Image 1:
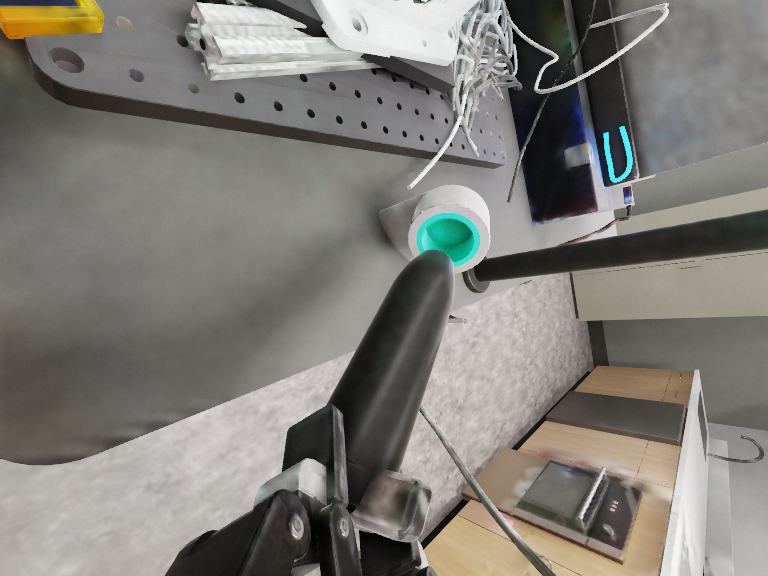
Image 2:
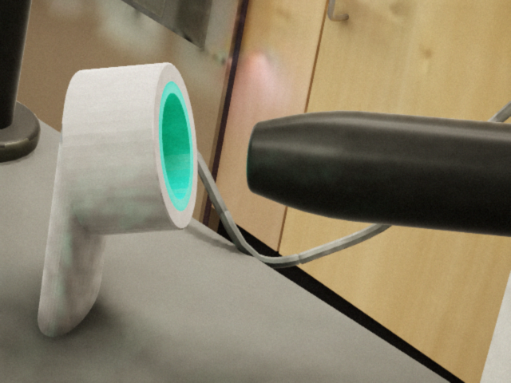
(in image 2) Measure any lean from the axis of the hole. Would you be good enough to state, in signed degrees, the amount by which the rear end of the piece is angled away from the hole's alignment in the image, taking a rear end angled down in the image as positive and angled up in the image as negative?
+9°
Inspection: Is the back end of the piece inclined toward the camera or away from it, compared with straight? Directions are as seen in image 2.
The back end is inclined 3° away from the camera.
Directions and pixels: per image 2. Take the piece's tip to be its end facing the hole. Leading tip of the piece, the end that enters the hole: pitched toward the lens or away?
Toward the lens
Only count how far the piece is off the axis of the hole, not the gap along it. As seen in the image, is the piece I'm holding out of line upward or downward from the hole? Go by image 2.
downward
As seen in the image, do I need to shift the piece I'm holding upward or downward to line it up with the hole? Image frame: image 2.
upward
